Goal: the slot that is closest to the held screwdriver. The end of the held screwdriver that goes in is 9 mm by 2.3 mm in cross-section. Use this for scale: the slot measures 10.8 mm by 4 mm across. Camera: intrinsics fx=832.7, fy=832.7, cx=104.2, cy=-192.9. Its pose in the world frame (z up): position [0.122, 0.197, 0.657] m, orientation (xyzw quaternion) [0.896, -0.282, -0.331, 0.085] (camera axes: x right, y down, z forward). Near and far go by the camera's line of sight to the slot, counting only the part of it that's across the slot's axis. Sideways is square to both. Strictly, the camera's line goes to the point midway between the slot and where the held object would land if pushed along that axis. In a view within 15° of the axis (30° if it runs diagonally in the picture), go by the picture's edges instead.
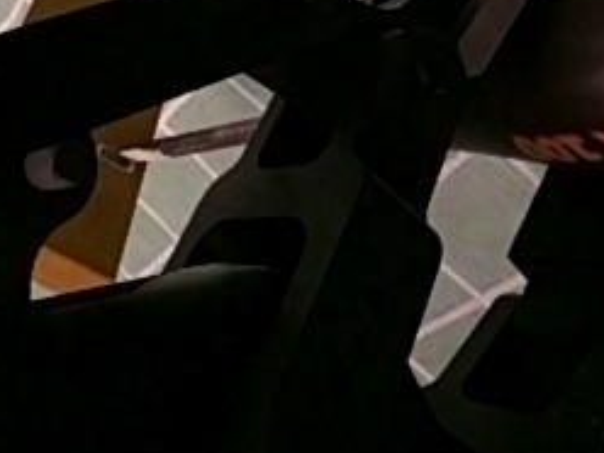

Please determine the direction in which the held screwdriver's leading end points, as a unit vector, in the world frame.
[-0.97, -0.09, -0.24]
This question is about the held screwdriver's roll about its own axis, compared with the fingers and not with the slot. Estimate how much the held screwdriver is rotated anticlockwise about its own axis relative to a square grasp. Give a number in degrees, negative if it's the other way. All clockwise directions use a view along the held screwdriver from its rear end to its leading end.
30
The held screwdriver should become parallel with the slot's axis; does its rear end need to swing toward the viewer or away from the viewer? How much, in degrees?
Away, 15 deg
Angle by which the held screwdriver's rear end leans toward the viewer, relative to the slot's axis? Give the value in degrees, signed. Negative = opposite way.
15
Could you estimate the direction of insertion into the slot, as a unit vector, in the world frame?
[-0.92, -0.40, 0.00]
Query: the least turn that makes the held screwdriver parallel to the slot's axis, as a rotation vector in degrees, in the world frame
[-6, 13, 18]
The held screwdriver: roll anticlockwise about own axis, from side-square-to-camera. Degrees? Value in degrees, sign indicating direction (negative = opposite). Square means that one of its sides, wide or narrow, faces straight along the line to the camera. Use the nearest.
-28
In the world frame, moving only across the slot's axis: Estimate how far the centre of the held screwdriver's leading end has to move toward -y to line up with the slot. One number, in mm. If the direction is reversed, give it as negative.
-3
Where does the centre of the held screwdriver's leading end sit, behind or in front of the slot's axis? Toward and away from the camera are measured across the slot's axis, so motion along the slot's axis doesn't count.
In front
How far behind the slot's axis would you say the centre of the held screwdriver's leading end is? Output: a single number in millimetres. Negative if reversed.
-2
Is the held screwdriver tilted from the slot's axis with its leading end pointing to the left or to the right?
Left
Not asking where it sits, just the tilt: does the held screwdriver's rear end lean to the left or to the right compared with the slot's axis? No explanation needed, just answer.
Right
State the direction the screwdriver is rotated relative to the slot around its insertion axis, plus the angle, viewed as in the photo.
counterclockwise, 10°
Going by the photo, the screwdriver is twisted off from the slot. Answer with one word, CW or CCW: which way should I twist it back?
CW
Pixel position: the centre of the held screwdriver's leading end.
(128, 155)
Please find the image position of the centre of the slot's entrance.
(115, 158)
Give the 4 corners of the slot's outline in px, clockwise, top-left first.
(102, 145), (132, 160), (129, 171), (98, 155)
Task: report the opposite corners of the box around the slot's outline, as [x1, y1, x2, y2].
[98, 145, 132, 171]
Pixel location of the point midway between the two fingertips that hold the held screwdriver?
(570, 38)
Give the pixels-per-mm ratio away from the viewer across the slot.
2.7
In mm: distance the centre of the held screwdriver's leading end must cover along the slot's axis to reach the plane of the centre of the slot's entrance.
8 mm
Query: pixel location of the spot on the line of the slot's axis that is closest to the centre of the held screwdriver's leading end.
(124, 145)
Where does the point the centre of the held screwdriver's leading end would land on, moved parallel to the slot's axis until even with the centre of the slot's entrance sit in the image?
(119, 167)
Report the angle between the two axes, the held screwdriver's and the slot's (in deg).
23 deg
